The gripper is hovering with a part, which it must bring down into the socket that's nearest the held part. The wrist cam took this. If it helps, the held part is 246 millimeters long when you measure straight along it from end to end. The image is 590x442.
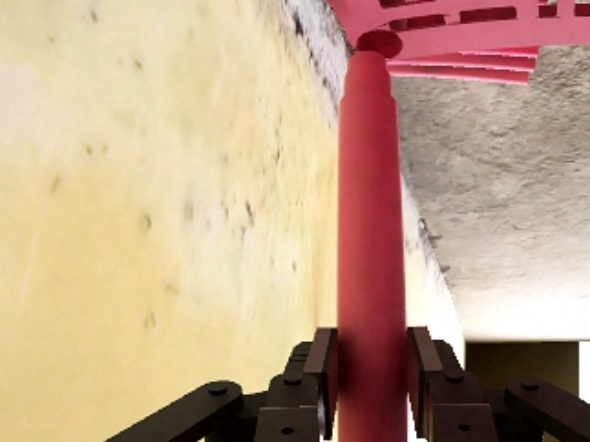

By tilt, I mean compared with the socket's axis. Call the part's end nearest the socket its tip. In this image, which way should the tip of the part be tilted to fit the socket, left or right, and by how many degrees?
Right, 3 degrees
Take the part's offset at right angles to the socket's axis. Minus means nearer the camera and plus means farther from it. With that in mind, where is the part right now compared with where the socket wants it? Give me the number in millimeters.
+2.0 mm
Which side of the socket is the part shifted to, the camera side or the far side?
The far side, 2.0 mm.
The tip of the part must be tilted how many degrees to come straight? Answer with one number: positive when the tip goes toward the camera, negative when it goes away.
+2°
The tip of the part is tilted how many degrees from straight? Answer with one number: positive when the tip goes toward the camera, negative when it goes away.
-2°
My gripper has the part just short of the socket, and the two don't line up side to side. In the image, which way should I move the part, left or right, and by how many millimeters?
Right, 5.3 mm
